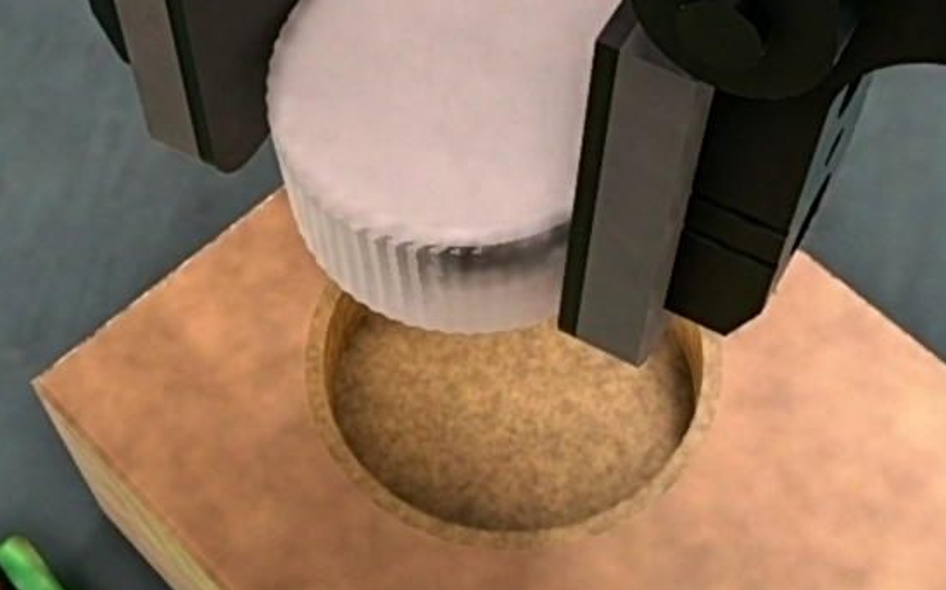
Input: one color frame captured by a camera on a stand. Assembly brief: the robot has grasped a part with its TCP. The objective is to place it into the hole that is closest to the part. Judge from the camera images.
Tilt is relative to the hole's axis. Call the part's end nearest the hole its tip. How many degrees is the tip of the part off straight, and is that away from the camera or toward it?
3°, away from the camera
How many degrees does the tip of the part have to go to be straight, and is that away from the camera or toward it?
3°, toward the camera
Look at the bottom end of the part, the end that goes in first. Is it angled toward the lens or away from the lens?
away
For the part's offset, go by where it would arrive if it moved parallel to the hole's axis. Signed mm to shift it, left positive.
-3 mm
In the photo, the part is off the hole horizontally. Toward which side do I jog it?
The right side
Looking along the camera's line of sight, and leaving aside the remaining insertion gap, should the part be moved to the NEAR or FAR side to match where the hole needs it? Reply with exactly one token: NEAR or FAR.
NEAR
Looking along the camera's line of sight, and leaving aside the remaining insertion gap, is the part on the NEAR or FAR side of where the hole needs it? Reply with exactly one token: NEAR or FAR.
FAR
